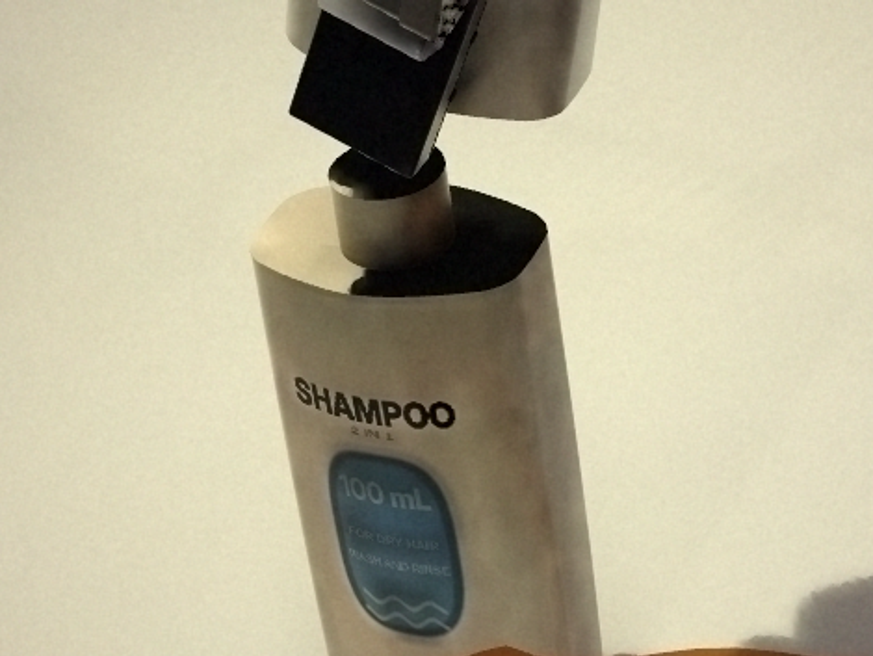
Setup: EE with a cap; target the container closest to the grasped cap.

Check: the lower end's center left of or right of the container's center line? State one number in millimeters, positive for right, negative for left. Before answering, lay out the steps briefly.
Lower end at [438, 46], container at [386, 168]
Gap along the axis ≈ 17.7 mm
Pushed straight on, it lands at [453, 147]
Its miss has a component of 69.9 px right
Scale that way ≈ 6.58 px/mm
Offset = 69.9 / 6.58 = 10.6 mm
Answer: +10.6
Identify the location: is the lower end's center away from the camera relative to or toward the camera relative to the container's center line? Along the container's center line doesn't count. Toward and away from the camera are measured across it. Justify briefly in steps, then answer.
Lower end at [438, 46], container at [386, 168]
Gap along the axis ≈ 17.7 mm
Pushed straight on, it lands at [453, 147]
Its miss has a component of 9.8 px away from the camera
Scale that way ≈ 3.42 px/mm
Offset = 9.8 / 3.42 = 2.9 mm
Answer: Away
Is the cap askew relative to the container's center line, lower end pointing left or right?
Left
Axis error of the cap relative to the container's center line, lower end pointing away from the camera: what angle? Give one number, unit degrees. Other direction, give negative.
+7
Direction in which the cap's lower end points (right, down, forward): [-0.09, 0.75, 0.66]
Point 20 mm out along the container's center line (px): [367, 54]
